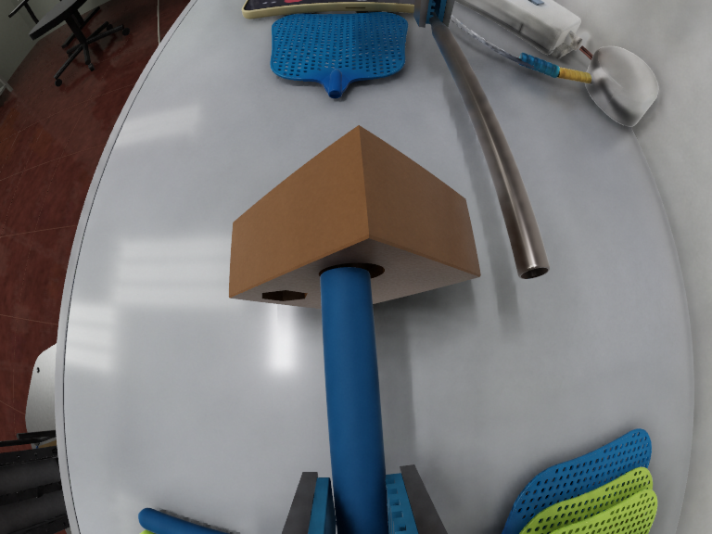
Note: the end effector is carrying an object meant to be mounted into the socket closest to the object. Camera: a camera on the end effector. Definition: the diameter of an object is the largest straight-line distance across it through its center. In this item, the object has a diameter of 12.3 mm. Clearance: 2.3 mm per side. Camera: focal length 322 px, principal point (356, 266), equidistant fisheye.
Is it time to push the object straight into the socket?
Not yet. Tilt the object's rear end 2° away from the camera, pivoting on its leading end. Move the object 2 mm right and 3 mm away from the camera. Then push it straight in.
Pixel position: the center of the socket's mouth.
(351, 273)
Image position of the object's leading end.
(345, 274)
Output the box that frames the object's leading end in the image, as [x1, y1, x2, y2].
[320, 266, 370, 282]
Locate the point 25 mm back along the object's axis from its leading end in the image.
(351, 378)
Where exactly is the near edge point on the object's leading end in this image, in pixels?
(344, 266)
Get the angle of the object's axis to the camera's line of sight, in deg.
72
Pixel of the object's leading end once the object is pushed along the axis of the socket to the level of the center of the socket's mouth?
(344, 270)
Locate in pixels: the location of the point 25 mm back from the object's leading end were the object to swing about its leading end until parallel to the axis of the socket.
(351, 377)
